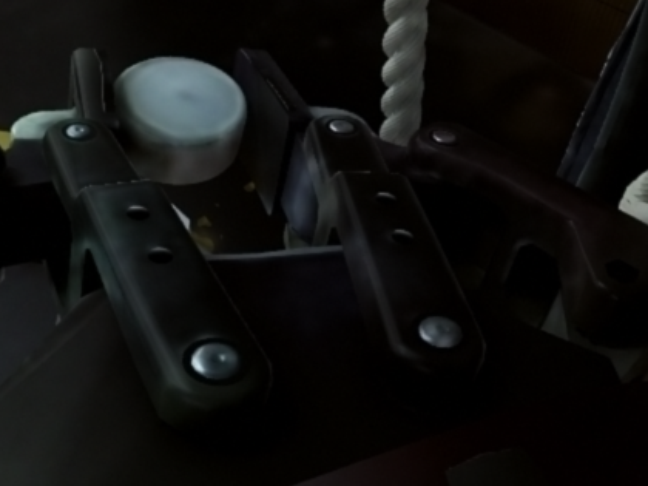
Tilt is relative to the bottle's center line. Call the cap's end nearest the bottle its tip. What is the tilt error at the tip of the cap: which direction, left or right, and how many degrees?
Left, 9°
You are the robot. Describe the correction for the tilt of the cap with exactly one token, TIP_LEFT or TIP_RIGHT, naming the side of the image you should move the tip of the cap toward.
TIP_RIGHT
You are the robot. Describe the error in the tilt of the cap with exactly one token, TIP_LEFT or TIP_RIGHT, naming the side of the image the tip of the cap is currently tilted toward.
TIP_LEFT
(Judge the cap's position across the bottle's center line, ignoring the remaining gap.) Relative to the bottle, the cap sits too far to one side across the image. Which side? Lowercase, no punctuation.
right
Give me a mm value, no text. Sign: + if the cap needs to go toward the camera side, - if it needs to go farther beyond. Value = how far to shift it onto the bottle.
-1.6
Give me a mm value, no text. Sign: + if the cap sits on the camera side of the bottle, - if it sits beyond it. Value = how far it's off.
1.6
